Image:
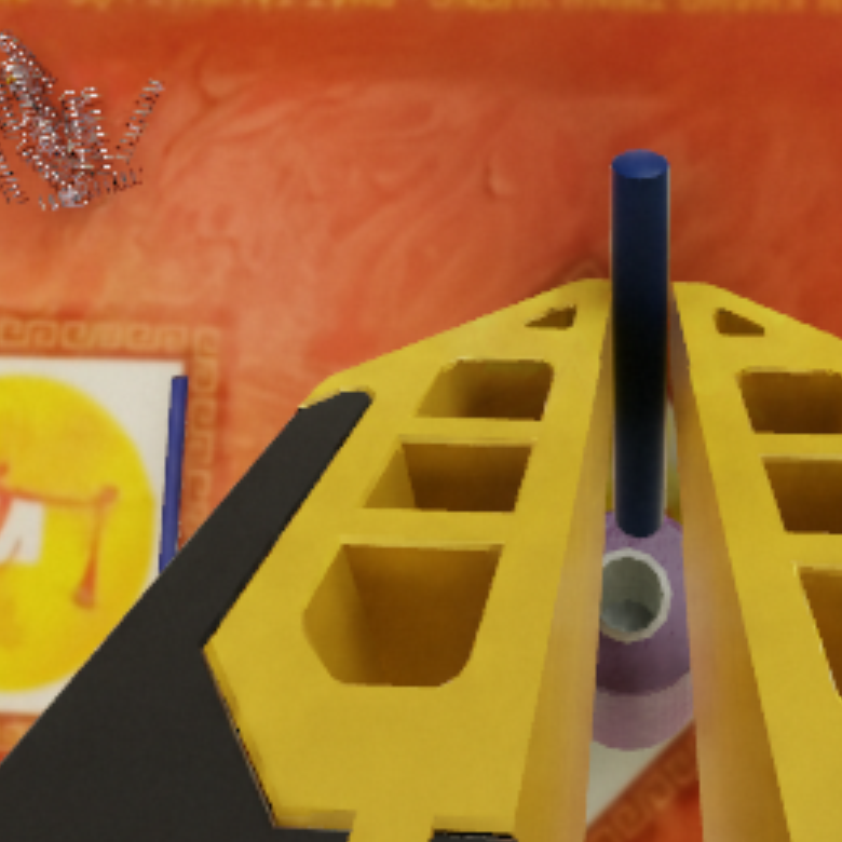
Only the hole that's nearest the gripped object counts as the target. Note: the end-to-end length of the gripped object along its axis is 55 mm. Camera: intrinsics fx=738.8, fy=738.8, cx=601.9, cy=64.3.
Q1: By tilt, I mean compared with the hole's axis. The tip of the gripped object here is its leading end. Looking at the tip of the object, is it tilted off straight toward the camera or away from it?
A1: Toward

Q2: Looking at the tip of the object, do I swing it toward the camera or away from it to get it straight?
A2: Away

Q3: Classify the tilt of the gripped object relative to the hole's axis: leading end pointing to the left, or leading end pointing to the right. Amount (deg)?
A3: 0°

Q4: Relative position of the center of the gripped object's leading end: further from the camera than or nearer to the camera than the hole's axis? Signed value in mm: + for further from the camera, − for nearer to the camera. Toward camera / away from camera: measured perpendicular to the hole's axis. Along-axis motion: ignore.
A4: 2.5
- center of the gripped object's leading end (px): (639, 516)
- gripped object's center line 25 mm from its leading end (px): (639, 373)
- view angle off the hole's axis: 29°
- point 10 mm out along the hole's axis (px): (627, 549)
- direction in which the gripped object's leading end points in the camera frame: [0.02, 0.94, 0.35]
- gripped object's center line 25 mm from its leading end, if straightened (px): (641, 387)
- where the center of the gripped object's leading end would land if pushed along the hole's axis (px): (638, 574)
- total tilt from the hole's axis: 5°
